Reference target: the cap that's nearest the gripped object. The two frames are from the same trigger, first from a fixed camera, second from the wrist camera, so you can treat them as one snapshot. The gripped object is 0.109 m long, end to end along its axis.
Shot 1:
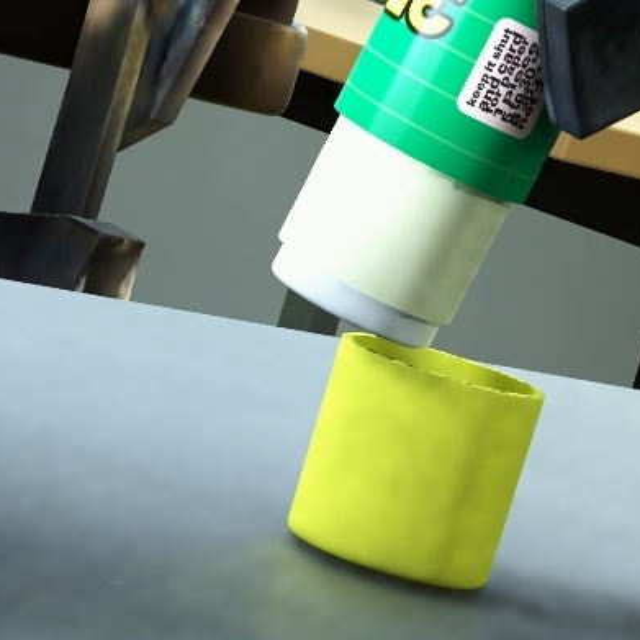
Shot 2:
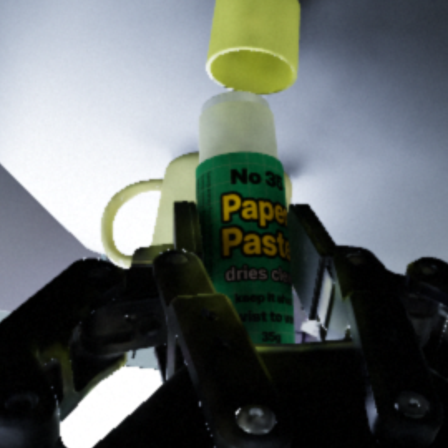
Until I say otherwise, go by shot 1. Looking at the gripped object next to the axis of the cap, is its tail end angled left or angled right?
Right

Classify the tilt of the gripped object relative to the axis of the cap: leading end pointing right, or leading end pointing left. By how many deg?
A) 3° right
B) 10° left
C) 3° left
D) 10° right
B

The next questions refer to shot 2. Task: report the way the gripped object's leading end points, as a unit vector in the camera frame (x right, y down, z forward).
[0.02, -0.92, 0.40]

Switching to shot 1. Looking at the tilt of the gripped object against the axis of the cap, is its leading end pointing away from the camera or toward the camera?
Away

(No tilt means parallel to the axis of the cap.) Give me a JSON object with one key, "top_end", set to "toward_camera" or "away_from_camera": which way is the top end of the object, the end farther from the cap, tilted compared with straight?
{"top_end": "toward_camera"}

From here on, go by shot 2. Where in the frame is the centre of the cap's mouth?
(251, 72)

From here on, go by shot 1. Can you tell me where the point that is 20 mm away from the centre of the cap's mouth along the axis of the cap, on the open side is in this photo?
(485, 231)

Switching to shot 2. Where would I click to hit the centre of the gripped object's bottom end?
(235, 108)

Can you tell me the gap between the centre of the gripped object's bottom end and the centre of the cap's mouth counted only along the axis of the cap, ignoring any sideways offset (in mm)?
4.7

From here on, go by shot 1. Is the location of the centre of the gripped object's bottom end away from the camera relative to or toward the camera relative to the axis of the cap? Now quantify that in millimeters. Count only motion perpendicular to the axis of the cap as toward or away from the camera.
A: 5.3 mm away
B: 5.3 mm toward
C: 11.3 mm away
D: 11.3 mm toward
D

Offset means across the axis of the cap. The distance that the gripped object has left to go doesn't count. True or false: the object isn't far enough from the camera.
True

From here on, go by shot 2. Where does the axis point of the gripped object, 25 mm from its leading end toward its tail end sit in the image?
(239, 172)

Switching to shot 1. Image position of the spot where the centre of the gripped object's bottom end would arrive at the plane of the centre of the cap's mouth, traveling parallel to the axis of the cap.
(338, 341)

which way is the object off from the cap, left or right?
left

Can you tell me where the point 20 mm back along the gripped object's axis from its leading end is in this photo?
(413, 183)

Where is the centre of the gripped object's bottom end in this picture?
(348, 309)

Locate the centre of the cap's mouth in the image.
(444, 364)

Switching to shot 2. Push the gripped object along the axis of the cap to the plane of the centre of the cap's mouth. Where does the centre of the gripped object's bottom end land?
(236, 97)

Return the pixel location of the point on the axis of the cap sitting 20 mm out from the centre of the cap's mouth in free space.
(245, 127)

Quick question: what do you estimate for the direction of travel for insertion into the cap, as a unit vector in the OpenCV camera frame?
[0.17, -0.94, 0.29]

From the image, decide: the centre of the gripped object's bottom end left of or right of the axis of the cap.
Left

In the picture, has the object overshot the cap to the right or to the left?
It has overshot to the left.
